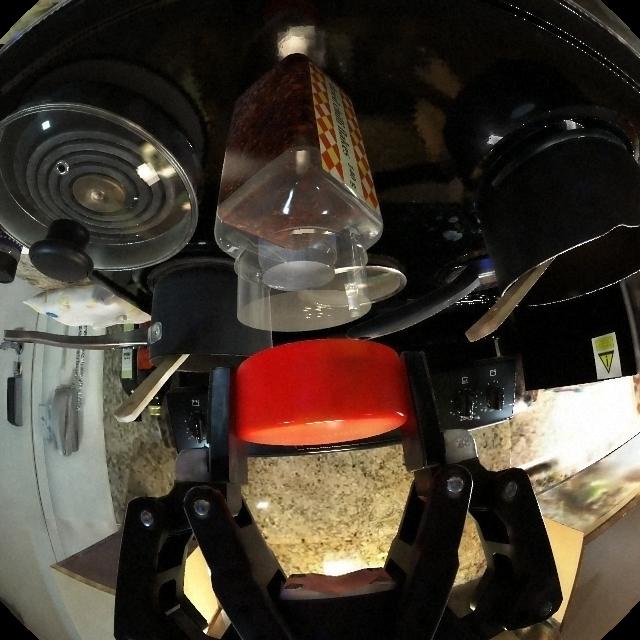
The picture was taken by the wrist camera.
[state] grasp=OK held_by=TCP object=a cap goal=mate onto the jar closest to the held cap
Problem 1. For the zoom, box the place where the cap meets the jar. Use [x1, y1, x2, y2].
[120, 200, 430, 510]
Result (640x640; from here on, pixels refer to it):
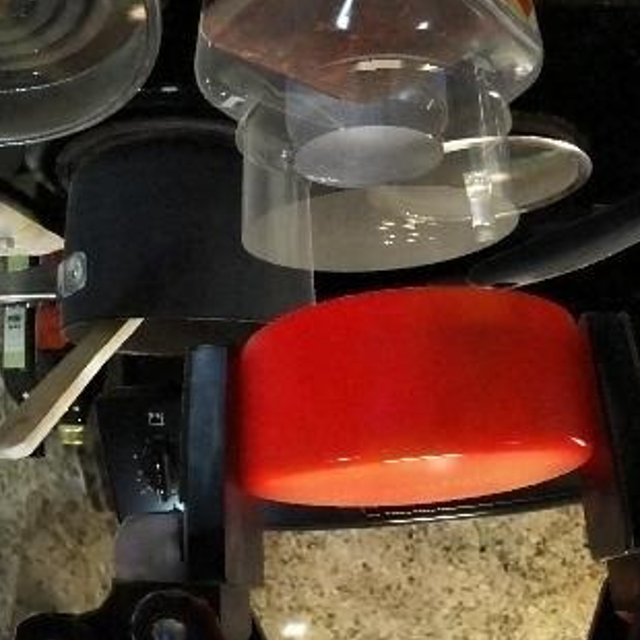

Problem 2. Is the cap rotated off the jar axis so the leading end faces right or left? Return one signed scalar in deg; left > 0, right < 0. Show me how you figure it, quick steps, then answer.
Leading end at (409, 355)
20 mm back along its center line: (419, 472)
If it were straight, that would be at (419, 473)
The difference has a component of 1.2 px left
At about 6.18 px/mm, that's 1.2 / 6.18 = 0.2 mm
Its back end leans asin(0.2 / 20) = 1° that way, so its leading end points right
Answer: -1

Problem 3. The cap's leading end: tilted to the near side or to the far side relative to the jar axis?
far side

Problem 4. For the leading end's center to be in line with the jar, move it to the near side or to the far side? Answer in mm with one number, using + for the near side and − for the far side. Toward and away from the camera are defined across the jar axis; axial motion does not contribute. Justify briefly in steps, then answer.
Leading end at (409, 355), jar at (380, 238)
Gap along the axis ≈ 22.0 mm
Pushed straight on, it lands at (398, 231)
Its miss has a component of 5.7 px to the near side
Scale that way ≈ 1.6 px/mm
Offset = 5.7 / 1.6 = 3.6 mm
Answer: -3.6

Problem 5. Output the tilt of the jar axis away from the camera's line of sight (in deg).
74°

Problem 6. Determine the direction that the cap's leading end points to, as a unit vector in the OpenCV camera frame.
[-0.08, -0.87, 0.49]
